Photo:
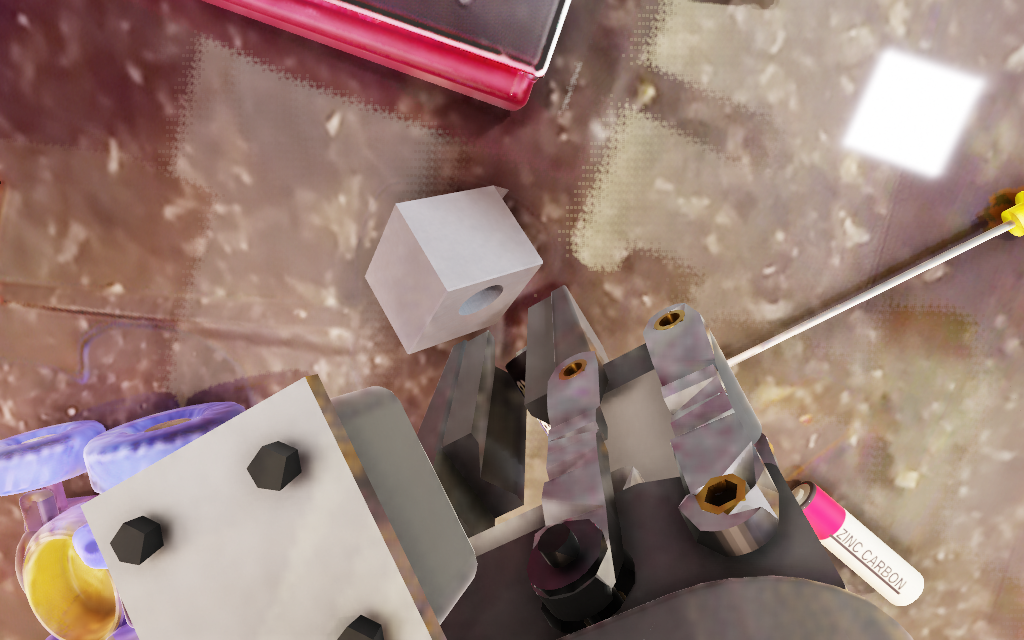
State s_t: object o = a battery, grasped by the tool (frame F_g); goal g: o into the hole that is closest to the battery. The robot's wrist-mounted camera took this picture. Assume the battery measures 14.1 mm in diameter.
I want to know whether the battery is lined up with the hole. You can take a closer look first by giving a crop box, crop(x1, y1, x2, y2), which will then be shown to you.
crop(430, 260, 550, 380)
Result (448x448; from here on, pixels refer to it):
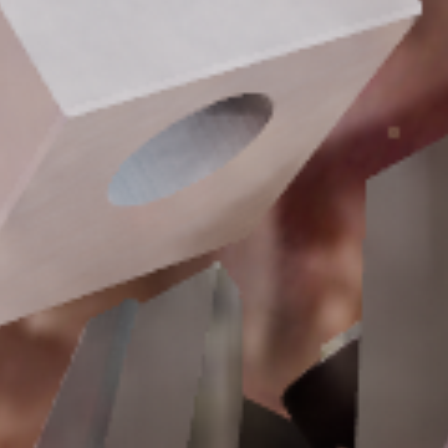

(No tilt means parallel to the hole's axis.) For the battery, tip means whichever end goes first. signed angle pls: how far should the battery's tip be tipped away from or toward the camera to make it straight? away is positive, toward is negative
+7°

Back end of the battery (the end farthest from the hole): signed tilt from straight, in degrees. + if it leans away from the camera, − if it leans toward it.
7°

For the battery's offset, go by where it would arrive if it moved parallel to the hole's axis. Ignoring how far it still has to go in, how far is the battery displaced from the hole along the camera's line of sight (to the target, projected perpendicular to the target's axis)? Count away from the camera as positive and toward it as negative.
+3.7 mm

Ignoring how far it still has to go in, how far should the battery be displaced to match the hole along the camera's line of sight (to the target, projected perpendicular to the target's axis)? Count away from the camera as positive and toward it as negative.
-3.7 mm

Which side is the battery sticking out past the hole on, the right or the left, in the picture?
right

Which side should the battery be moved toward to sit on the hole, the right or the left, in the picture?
left
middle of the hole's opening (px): (191, 150)
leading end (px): (345, 333)
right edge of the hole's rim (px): (273, 100)
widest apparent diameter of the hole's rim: 192 px
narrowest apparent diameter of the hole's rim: 63 px
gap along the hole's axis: 18.0 mm
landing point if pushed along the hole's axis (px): (229, 145)
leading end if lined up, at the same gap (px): (308, 343)
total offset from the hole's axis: 4.7 mm
